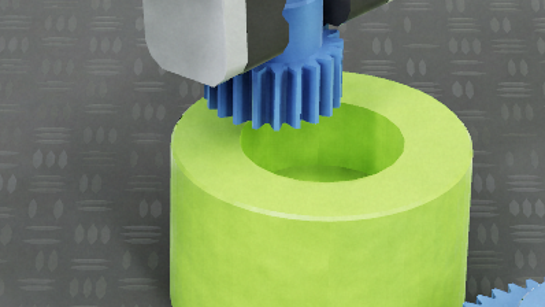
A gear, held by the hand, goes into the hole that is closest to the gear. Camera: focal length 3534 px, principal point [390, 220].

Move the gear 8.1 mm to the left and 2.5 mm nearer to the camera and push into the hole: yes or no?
No. That move goes the wrong way. Move the gear 8.1 mm to the right and 2.5 mm nearer to the camera. Then push it straight in.
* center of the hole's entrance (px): [322, 140]
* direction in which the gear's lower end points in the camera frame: [-0.03, 0.86, 0.50]
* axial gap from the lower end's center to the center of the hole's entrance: 6.4 mm
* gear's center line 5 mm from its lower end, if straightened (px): [273, 69]
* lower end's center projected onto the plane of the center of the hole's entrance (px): [272, 132]
